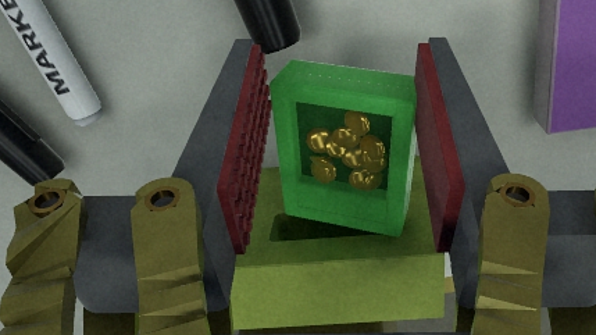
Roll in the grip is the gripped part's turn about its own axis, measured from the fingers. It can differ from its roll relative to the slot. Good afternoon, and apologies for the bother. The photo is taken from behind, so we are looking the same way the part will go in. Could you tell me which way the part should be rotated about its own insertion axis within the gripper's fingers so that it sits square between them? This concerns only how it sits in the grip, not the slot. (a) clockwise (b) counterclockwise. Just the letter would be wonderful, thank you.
b
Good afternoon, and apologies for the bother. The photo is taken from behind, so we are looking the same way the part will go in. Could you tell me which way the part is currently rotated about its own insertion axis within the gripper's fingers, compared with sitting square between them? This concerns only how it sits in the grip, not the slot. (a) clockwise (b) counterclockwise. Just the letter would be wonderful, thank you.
a
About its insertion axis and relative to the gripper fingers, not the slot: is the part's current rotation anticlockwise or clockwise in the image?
clockwise
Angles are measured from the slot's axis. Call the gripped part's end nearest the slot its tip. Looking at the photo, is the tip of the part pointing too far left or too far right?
It's pointing too far left.
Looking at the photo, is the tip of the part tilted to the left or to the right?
To the left.
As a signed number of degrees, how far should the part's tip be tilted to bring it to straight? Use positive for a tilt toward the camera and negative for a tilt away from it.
+10°
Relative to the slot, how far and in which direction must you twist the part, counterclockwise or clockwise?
Twist it 16° counterclockwise.
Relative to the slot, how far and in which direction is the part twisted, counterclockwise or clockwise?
It's twisted 16° clockwise.
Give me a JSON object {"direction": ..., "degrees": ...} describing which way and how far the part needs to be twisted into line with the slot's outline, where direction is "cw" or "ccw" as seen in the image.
{"direction": "ccw", "degrees": 16}
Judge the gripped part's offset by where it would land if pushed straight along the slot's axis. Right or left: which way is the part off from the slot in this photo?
It's off to the right.
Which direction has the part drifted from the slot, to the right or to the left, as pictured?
It has drifted to the right.
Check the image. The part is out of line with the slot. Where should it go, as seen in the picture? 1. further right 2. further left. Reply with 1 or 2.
2
